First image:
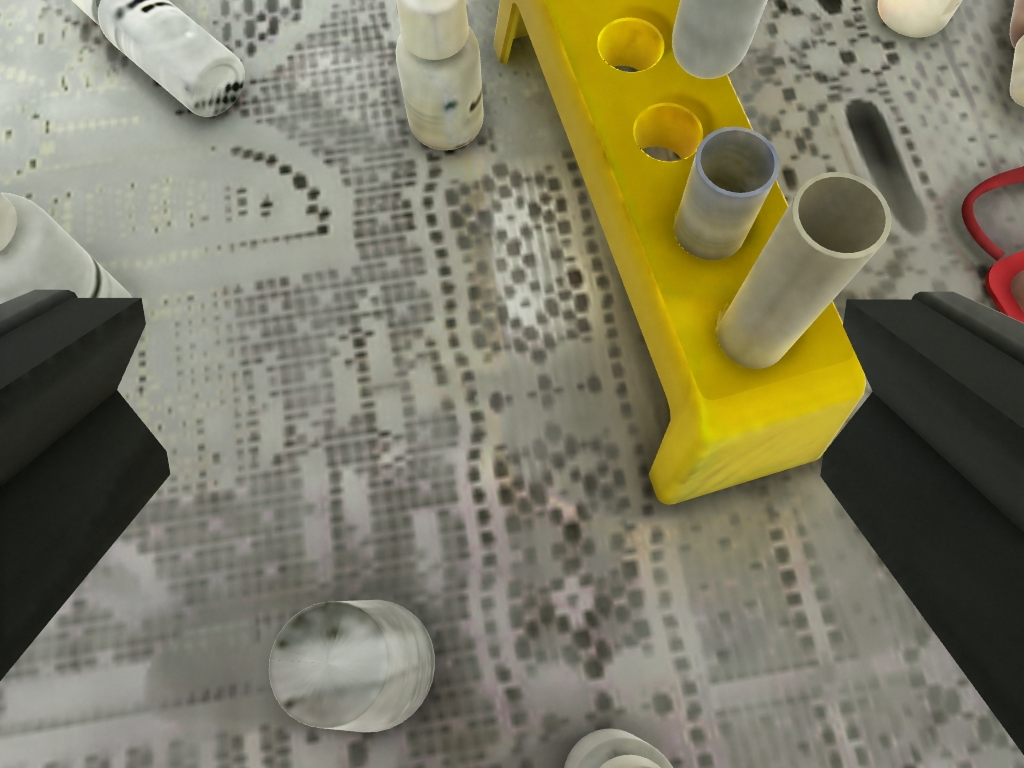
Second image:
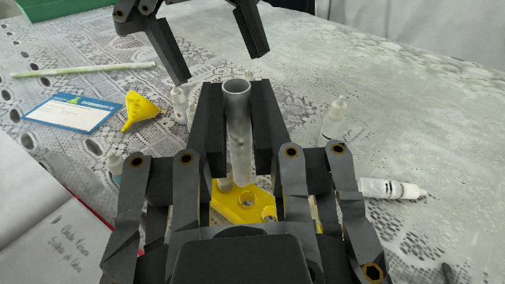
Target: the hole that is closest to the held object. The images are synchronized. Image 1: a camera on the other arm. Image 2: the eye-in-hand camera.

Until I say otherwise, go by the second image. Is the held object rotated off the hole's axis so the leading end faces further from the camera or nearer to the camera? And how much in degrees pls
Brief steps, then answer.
If it were straight, the held object would be seen about 35° from end-on
It's seen about 34° from end-on
Its back end leans 35 - 34 = 1° nearer to the camera, so its leading end points further from the camera
Final answer: 1° further
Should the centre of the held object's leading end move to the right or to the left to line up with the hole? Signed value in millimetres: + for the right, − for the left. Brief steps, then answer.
Leading end at (243, 181), hole at (247, 198)
Gap along the axis ≈ 28.2 mm
Pushed straight in, it lands at (244, 198)
Its miss has a component of 3.4 px to the left
Scale that way ≈ 1.04 px/mm
Offset = 3.4 / 1.04 = 3.3 mm
Final answer: 3.3
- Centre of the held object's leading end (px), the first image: (704, 57)
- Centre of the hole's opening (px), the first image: (668, 132)
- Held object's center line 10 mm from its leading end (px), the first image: (715, 22)
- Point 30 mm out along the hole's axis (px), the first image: (692, 45)
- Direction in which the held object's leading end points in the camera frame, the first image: [0.00, 0.33, 0.94]
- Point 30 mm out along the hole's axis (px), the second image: (246, 180)
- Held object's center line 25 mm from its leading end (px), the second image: (241, 163)
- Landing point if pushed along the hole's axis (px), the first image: (680, 138)
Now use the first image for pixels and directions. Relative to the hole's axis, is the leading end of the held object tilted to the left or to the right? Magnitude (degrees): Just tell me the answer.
0°
